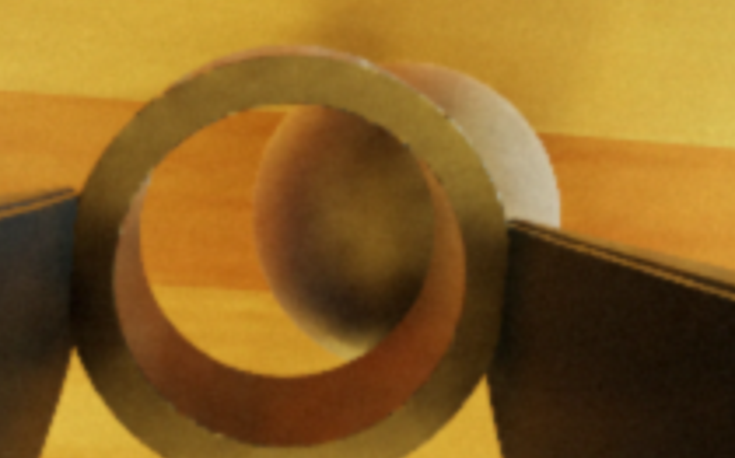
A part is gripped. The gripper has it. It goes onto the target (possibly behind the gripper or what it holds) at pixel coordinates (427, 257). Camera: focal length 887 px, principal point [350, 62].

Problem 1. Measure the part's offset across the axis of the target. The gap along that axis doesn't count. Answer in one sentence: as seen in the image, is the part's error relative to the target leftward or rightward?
Its error is leftward.

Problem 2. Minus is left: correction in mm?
13.8 mm

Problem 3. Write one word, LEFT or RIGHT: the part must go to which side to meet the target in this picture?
RIGHT

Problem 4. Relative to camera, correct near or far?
Far

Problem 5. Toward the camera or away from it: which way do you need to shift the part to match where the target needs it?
Away
